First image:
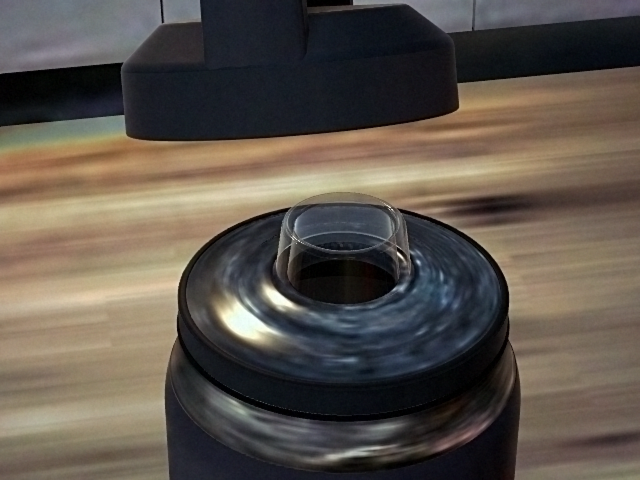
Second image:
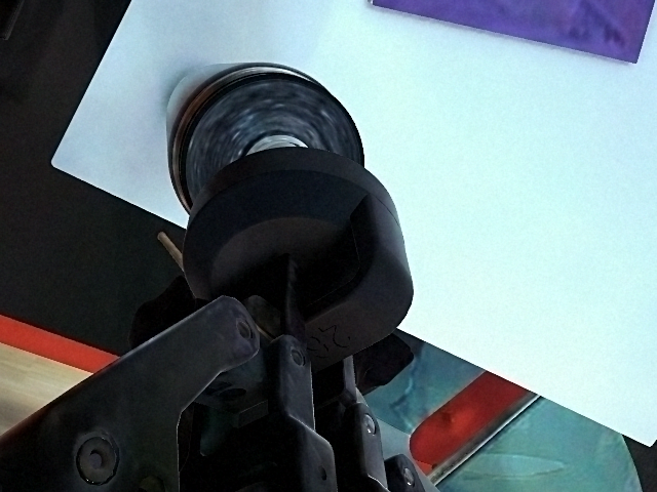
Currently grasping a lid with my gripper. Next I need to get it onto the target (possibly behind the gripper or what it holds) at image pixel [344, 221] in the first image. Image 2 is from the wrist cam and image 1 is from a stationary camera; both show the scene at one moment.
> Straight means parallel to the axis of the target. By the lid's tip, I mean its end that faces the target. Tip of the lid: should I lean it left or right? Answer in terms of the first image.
Left.
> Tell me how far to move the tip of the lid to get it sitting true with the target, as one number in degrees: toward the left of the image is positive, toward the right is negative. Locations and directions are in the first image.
5°
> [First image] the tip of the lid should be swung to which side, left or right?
left
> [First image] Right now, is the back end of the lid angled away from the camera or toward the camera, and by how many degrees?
Away from the camera, 23 degrees
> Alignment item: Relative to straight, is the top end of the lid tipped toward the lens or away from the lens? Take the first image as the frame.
The top end is tipped 23° away from the lens.
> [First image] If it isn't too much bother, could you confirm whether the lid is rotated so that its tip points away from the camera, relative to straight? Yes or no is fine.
No
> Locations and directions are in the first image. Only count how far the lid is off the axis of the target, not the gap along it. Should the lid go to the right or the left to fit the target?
It should go to the right.
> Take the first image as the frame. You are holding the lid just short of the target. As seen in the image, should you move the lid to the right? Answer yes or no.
Yes
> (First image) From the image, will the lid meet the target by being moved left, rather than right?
No
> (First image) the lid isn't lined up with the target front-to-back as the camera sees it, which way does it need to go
forward, toward the camera
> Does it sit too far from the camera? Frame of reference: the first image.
Yes.
